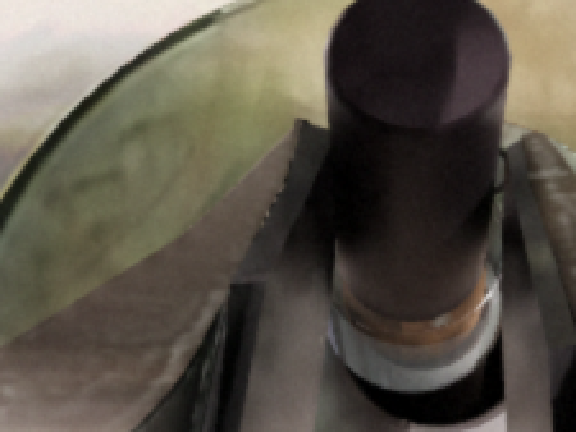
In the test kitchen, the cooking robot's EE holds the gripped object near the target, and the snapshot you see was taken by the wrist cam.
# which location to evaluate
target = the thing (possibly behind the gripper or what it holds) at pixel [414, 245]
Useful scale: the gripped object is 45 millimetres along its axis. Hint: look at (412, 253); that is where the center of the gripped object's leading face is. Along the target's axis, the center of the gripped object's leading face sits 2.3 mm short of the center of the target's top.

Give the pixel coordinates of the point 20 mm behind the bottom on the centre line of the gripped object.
(414, 175)

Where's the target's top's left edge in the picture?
(316, 244)

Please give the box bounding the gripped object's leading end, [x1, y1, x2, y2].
[338, 186, 485, 325]

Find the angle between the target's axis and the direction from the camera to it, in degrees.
26

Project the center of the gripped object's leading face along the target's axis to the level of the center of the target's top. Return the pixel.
(411, 261)

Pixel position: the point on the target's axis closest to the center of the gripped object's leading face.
(415, 236)

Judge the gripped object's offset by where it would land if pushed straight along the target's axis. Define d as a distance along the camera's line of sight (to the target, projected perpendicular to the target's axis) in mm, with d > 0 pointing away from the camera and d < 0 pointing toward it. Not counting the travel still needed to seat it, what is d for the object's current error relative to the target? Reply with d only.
-2

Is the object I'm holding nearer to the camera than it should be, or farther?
It's nearer than it should be.

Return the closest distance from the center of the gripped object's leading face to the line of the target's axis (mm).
2
